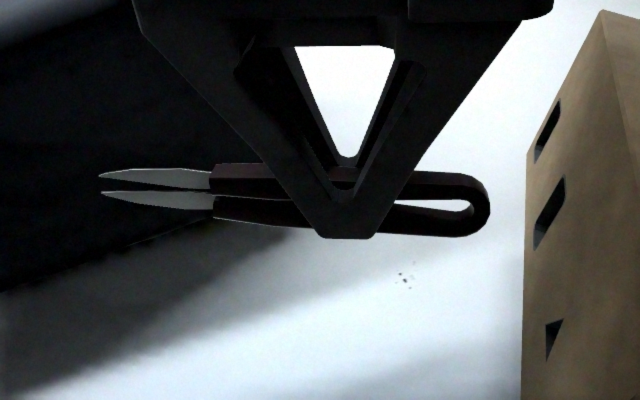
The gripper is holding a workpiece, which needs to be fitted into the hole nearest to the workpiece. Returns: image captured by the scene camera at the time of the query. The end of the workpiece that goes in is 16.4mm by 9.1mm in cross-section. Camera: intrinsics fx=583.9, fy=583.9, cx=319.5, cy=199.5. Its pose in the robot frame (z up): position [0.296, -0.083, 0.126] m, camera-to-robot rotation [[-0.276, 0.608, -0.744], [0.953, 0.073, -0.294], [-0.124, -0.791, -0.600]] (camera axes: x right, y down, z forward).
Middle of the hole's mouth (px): (548, 213)
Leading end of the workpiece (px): (489, 207)
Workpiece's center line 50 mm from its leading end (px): (299, 196)
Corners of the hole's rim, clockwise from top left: (563, 173), (565, 200), (534, 251), (534, 224)
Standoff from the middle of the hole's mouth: 16 mm
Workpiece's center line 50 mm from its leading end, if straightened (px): (308, 150)
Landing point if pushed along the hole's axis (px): (547, 226)
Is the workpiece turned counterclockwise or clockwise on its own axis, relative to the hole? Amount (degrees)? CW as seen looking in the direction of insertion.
Counterclockwise, 7°
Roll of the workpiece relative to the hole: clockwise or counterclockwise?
Counterclockwise
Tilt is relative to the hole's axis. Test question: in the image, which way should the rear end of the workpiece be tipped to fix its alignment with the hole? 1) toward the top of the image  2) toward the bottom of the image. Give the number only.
1
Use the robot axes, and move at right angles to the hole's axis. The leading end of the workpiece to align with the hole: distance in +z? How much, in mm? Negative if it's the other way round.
1
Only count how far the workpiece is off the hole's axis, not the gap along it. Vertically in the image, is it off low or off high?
Low
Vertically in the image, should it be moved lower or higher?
Higher
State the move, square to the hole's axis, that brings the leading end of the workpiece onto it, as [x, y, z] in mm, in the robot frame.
[-4.6, 0.2, 0.7]
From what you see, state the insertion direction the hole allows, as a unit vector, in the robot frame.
[0.00, 0.95, -0.30]
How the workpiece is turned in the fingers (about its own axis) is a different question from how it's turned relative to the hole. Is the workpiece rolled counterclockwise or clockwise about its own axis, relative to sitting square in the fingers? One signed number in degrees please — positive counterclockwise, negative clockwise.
6
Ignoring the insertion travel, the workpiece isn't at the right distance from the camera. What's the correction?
Move it farther from the camera.
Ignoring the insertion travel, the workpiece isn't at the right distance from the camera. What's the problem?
It's too close to the camera.
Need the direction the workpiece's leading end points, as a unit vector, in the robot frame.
[-0.17, 0.98, -0.11]
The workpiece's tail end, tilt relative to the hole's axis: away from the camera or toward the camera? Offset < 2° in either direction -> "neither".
neither
